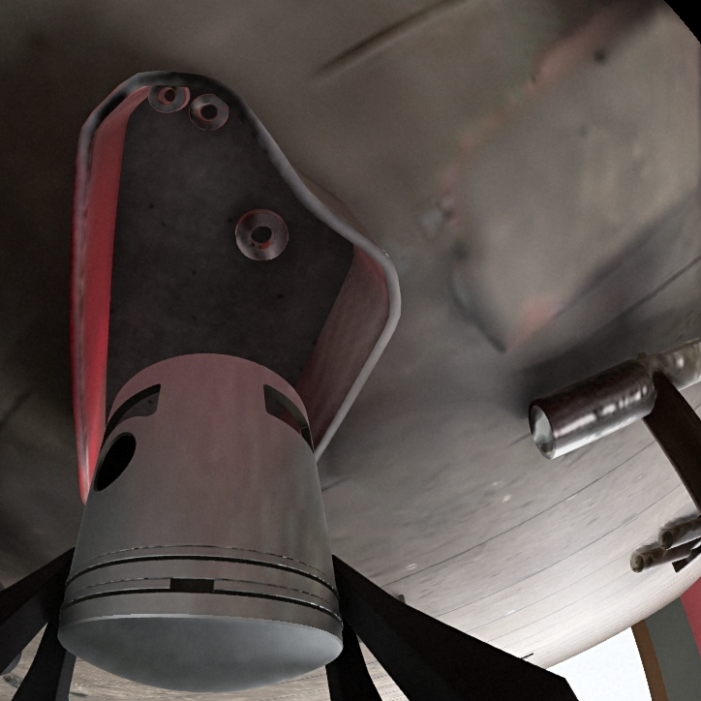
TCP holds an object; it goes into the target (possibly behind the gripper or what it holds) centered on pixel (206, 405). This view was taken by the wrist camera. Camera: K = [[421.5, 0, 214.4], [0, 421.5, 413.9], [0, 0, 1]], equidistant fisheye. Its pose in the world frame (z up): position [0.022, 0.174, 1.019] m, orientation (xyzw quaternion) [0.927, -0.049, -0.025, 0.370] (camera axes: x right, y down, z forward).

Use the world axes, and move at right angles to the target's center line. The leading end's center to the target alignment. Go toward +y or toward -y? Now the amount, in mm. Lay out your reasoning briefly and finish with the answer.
Move to the right ≈ -1.1 mm, along [0.99, -0.15, 0.00]
Move away from the viewer ≈ -10.8 mm, along [-0.15, -0.99, 0.00]
y: -1.1 × -0.15 + -10.8 × -0.99 = 10.9 mm
=> +y, 10.9 mm
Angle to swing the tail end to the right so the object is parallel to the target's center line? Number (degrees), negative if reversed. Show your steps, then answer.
Leading end at (208, 435)
50 mm back along its center line: (202, 574)
If it were straight, that would be at (204, 574)
The difference has a component of 1.9 px to the left
At about 3.86 px/mm, that's 1.9 / 3.86 = 0.5 mm
Its tail end leans asin(0.5 / 50) = 1° that way, so its leading end points to the right
=> 1
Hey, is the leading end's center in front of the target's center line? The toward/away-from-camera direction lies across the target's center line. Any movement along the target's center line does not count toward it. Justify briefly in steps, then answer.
Leading end at (208, 435), target at (206, 405)
Gap along the axis ≈ 2.7 mm
Pushed straight in, it lands at (208, 429)
Its miss has a component of 23.7 px away from the viewer
Scale that way ≈ 2.19 px/mm
Offset = 23.7 / 2.19 = 10.8 mm
=> No
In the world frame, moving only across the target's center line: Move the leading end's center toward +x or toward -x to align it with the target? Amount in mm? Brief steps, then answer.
Move to the right ≈ -1.1 mm, along [0.99, -0.15, 0.00]
Move away from the viewer ≈ -10.8 mm, along [-0.15, -0.99, 0.00]
x: -1.1 × 0.99 + -10.8 × -0.15 = 0.5 mm
=> +x, 0.5 mm
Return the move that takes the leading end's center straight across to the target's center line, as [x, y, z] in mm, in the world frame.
[0.5, 10.9, 0.0]
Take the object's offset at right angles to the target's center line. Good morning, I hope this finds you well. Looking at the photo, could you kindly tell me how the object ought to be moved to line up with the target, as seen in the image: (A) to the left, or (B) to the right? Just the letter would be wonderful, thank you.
A
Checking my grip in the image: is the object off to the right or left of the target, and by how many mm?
Right, 1.1 mm
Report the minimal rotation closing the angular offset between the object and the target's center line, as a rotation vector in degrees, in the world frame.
[0, 1, 0]
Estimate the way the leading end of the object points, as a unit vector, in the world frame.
[0.01, 0.00, -1.00]
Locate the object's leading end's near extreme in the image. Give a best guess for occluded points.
(211, 353)
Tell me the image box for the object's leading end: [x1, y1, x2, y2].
[110, 353, 307, 494]
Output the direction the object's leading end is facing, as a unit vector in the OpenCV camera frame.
[0.02, -0.69, 0.73]
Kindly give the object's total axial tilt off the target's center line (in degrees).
1 deg
